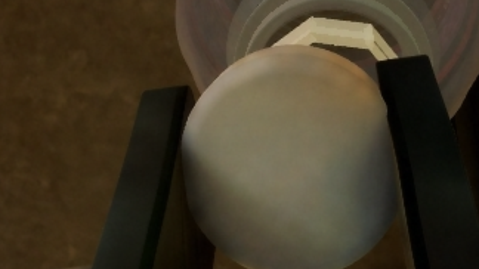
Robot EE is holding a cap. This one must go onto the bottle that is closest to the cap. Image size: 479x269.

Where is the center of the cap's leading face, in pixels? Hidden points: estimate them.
(294, 148)

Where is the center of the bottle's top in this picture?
(332, 106)

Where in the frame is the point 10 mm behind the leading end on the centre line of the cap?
(289, 168)

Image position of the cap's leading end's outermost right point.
(401, 154)

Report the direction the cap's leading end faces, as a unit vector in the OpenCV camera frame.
[0.14, -0.01, 0.99]

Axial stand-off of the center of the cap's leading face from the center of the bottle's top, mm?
7.3 mm

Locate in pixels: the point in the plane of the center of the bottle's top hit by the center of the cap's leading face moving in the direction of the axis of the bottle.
(296, 123)

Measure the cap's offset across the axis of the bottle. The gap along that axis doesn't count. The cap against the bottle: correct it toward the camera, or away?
toward the camera

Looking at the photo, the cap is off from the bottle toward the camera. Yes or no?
No

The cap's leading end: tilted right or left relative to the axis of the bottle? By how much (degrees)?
Right, 1°

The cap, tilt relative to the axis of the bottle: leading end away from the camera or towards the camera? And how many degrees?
Away, 15°

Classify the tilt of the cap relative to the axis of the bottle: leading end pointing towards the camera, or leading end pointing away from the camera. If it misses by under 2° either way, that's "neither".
Away
